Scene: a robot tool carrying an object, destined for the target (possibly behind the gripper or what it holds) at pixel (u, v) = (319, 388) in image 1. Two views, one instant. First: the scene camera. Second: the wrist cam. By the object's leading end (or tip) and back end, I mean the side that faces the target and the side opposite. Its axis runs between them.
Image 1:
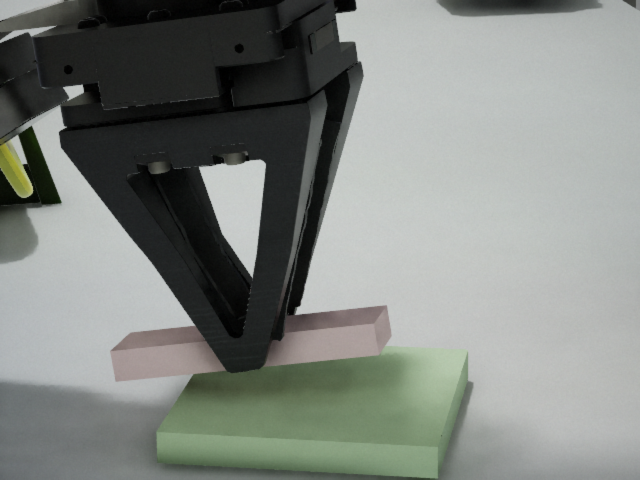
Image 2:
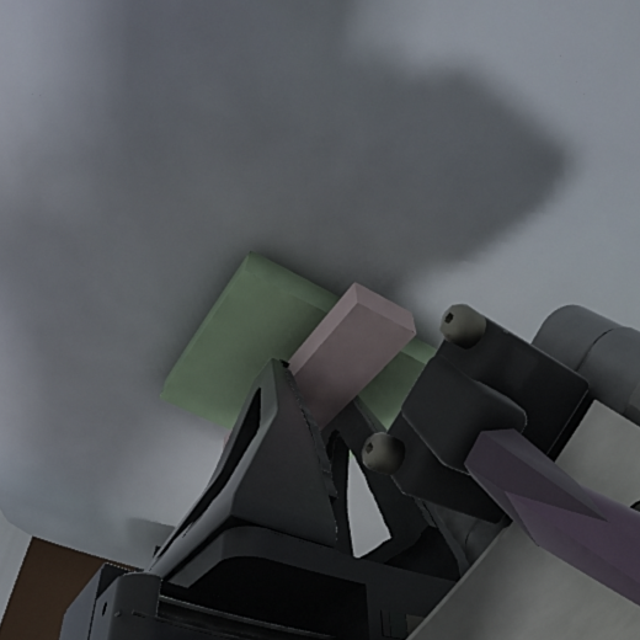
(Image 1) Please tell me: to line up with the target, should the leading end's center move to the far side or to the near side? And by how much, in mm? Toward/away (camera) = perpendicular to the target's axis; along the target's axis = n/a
Far side, 0.6 mm
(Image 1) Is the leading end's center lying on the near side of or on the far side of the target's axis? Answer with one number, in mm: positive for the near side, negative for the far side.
0.6
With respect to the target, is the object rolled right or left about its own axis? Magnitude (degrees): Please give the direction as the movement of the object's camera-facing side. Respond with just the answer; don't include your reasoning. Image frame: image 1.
Left, 2 degrees
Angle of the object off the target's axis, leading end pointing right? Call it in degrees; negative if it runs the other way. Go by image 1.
8
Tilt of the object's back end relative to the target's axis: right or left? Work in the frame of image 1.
Left
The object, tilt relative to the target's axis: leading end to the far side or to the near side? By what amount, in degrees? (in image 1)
Near side, 6 degrees
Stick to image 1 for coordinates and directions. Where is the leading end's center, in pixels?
(253, 358)
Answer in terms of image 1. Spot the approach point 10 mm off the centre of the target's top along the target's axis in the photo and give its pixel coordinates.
(319, 355)
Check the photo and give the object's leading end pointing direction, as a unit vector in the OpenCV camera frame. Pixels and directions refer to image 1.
[0.16, 0.97, 0.20]
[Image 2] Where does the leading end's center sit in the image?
(308, 382)
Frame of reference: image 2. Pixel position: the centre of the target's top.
(296, 391)
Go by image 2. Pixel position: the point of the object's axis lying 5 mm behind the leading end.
(308, 394)
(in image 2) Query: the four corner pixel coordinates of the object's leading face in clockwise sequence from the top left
(354, 281), (412, 312), (273, 457), (223, 437)
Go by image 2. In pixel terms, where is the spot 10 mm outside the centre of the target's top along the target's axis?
(291, 415)
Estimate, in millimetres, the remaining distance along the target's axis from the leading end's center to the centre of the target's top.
9.5 mm
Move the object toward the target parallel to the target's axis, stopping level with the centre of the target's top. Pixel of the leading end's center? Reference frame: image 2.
(312, 359)
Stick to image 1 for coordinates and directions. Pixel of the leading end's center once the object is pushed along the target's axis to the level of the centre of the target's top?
(254, 390)
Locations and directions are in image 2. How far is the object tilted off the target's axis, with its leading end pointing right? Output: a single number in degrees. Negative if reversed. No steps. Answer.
-7
